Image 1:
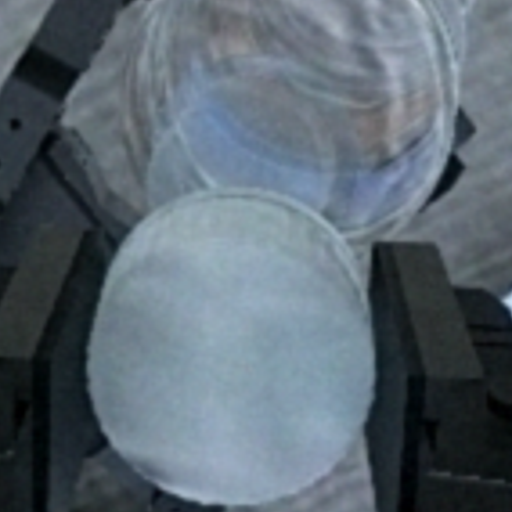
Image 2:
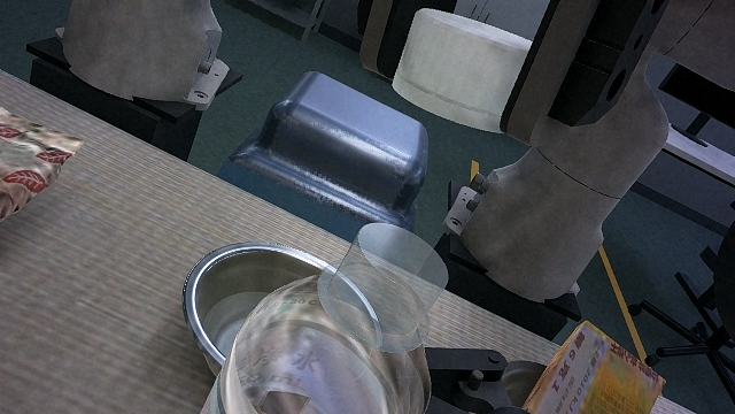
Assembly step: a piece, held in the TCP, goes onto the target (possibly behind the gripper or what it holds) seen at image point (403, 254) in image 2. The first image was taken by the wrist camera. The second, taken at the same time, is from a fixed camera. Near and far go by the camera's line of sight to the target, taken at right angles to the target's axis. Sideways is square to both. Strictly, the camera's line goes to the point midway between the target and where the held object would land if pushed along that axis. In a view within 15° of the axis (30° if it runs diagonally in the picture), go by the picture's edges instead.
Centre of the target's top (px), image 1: [232, 193]
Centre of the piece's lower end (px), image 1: [234, 316]
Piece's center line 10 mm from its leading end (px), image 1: [231, 352]
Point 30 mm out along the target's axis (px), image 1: [183, 278]
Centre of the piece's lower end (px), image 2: [458, 104]
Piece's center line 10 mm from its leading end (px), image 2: [475, 60]
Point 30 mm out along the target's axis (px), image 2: [466, 153]
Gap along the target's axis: 37.5 mm
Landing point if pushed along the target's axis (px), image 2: [383, 234]
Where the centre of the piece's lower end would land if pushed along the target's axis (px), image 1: [286, 202]
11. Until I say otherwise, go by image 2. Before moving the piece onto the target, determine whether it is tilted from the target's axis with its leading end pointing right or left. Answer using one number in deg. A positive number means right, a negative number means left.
9
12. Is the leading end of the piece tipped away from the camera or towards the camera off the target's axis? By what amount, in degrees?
0°
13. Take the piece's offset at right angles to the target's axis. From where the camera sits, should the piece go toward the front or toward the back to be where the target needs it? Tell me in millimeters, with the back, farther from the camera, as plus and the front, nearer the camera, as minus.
-3.6 mm
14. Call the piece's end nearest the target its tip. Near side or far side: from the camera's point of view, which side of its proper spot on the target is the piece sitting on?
Far side
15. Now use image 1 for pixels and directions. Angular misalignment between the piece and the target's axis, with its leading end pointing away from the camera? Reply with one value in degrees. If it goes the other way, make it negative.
7
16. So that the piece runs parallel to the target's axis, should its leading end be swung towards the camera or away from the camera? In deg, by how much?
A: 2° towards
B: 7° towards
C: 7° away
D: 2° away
B
